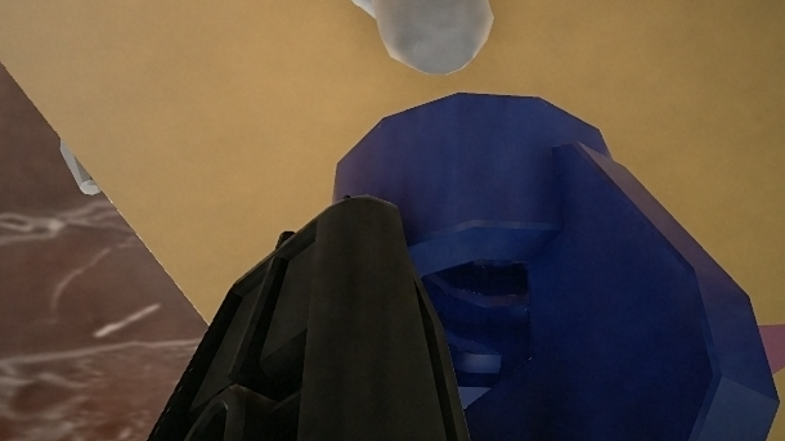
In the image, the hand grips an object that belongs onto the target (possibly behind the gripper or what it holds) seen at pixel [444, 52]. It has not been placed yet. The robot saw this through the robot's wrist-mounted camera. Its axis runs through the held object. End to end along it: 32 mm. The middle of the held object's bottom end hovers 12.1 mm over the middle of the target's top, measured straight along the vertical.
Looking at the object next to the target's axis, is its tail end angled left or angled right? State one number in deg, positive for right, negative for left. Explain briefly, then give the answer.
Leading end at (474, 191)
10 mm back along its center line: (486, 299)
If it were straight, that would be at (504, 299)
The difference has a component of 16.7 px left
At about 14.51 px/mm, that's 16.7 / 14.51 = 1.2 mm
Its tail end leans asin(1.2 / 10) = 7° that way, so its leading end points right
Final answer: -7

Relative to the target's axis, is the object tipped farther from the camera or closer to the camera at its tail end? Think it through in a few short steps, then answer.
If it were straight, the object would be seen about 50° from end-on
It's seen about 48° from end-on
Its tail end leans 50 - 48 = 2° closer to the camera, so its leading end points farther from the camera
Final answer: closer

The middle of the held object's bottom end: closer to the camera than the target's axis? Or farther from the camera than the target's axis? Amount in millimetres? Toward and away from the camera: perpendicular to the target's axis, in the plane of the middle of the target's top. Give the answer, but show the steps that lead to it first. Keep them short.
Leading end at (474, 191), target at (444, 52)
Gap along the axis ≈ 12.1 mm
Pushed straight on, it lands at (443, 80)
Its miss has a component of 26.3 px farther from the camera
Scale that way ≈ 8.89 px/mm
Offset = 26.3 / 8.89 = 3.0 mm
Final answer: farther, 3.0 mm

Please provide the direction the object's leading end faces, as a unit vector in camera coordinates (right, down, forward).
[-0.04, -0.68, 0.73]

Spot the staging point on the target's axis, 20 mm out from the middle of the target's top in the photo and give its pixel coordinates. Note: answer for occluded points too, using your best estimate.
(499, 248)

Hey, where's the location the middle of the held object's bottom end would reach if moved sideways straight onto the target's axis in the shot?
(475, 164)
